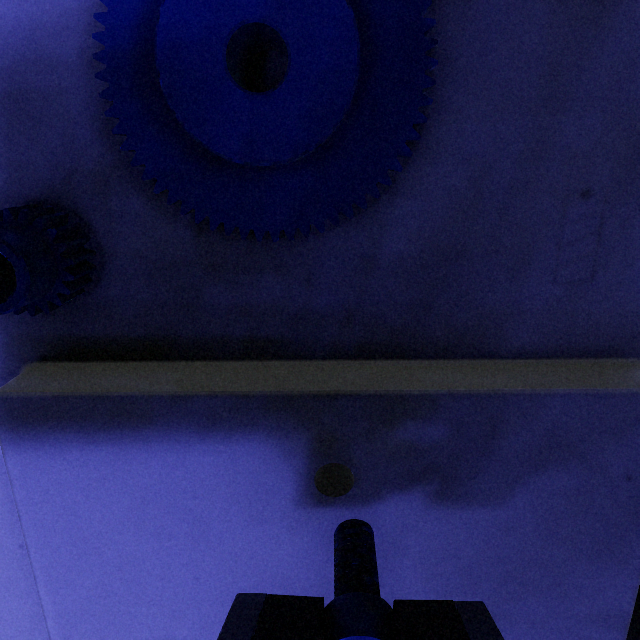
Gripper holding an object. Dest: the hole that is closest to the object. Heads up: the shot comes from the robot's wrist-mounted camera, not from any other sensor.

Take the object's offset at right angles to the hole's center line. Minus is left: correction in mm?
-3.7 mm
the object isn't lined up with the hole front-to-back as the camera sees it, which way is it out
back, away from the camera
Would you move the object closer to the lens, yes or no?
Yes
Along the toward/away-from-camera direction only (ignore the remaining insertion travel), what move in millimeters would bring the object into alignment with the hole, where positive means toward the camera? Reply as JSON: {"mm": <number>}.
{"mm": 4.6}
